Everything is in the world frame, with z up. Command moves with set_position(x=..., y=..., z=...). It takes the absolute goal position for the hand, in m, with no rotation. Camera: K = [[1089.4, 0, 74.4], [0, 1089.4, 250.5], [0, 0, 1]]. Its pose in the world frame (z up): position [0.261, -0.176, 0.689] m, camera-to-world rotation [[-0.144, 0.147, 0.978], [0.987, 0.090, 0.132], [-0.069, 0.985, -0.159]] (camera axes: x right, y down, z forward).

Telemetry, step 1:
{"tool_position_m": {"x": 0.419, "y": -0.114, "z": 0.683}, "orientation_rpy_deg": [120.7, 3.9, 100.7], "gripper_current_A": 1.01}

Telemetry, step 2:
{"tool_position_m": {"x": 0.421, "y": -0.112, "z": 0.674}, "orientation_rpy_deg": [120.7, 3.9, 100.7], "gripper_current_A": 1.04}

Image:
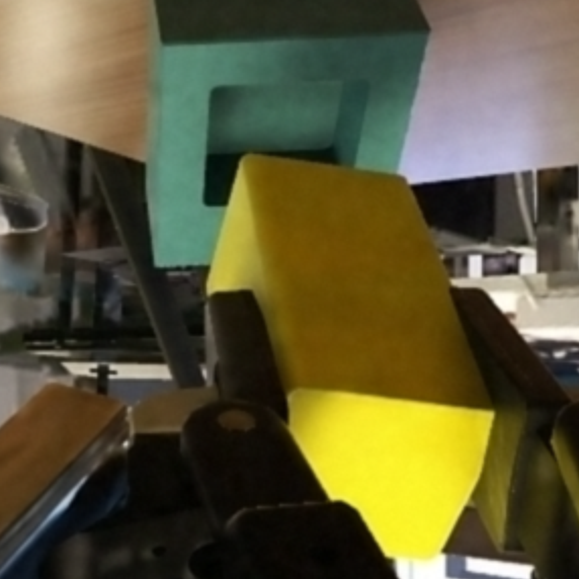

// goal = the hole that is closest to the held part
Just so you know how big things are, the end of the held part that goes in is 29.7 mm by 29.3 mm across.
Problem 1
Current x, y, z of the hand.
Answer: {"x": 0.421, "y": -0.112, "z": 0.674}

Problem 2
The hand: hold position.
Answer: set_position(x=0.421, y=-0.112, z=0.674)
